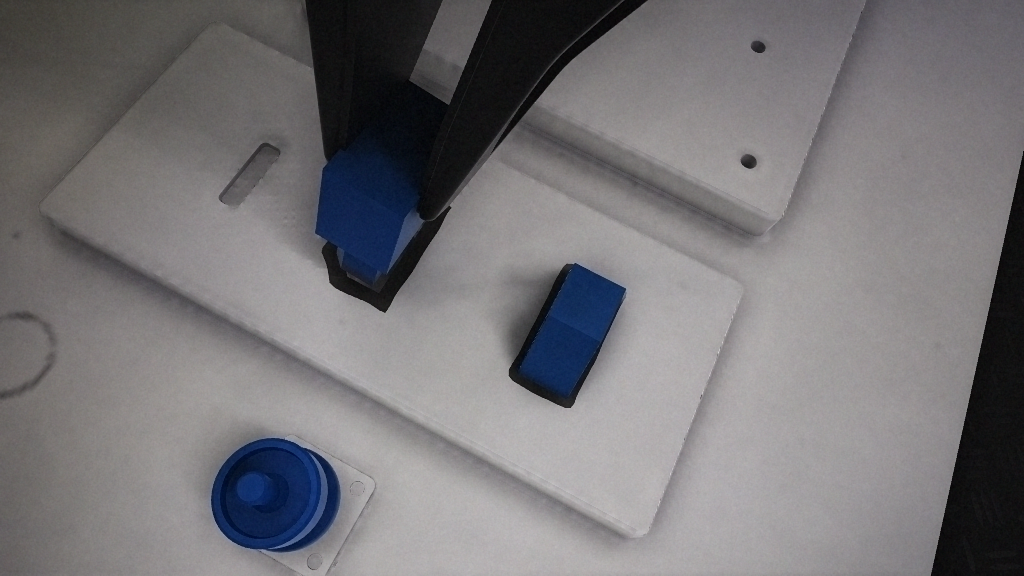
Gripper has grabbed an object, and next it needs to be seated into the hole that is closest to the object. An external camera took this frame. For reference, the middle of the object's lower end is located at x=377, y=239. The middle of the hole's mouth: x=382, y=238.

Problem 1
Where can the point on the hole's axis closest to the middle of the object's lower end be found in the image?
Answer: x=380, y=227

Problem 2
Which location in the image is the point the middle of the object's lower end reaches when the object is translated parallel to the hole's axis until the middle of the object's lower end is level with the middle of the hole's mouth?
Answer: x=379, y=249

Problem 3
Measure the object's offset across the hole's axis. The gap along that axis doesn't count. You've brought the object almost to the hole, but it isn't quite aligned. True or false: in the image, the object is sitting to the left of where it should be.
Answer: True

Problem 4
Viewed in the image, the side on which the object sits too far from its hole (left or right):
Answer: Left

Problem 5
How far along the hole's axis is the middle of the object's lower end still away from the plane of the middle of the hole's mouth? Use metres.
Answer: 0.0043 m

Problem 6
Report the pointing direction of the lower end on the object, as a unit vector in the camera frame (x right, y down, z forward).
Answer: [-0.32, 0.44, 0.84]

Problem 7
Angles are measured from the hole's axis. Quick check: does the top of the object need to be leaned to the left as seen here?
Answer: Yes.

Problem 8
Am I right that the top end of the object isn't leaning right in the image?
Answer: No

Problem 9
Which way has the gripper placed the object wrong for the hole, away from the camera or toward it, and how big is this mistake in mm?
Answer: Toward the camera, 2.1 mm.

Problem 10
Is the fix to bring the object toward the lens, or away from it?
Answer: Away from the lens, 2.1 mm.

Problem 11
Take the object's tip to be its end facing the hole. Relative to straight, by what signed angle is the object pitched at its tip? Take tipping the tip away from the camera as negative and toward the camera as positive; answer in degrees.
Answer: +3°

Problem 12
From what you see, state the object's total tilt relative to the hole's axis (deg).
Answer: 14°

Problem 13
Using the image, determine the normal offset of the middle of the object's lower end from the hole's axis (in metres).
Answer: 0.0022 m
